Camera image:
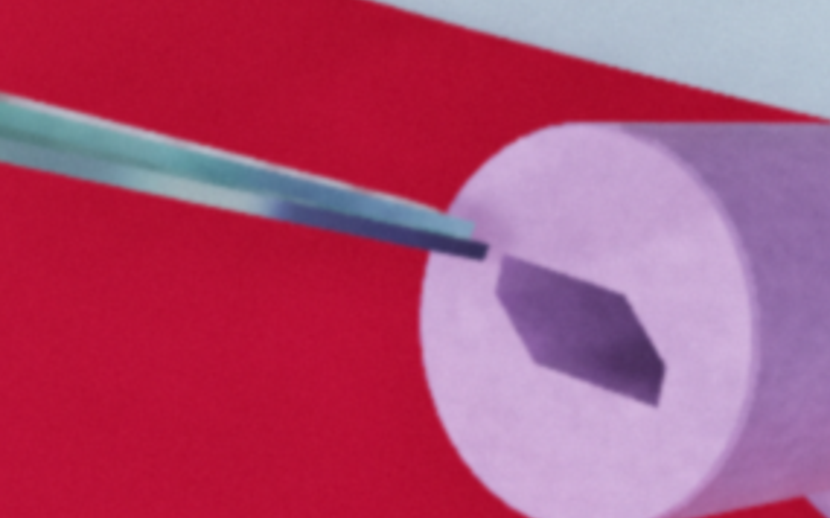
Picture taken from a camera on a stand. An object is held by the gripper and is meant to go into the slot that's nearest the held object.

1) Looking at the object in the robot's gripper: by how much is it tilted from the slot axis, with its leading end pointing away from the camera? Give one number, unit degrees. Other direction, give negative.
3

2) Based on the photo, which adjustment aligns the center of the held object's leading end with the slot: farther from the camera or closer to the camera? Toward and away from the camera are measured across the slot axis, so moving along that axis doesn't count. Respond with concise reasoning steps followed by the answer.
Leading end at (448, 231), slot at (578, 329)
Gap along the axis ≈ 4.4 mm
Pushed straight in, it lands at (496, 228)
Its miss has a component of 75.1 px farther from the camera
Scale that way ≈ 14.28 px/mm
Offset = 75.1 / 14.28 = 5.3 mm
Answer: closer

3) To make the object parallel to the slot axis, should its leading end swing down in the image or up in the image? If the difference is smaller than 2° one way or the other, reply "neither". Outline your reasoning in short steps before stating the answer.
Leading end at (448, 231)
30 mm back along its center line: (73, 141)
If it were straight, that would be at (50, 249)
The difference has a component of 104.9 px up in the image
At about 21.41 px/mm, that's 104.9 / 21.41 = 4.9 mm
Its back end leans asin(4.9 / 30) = 9° that way, so its leading end points down in the image
Answer: up

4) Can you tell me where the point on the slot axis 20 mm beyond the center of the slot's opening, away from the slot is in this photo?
(345, 352)

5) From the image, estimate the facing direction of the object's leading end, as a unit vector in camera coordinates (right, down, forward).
[0.54, 0.15, 0.83]
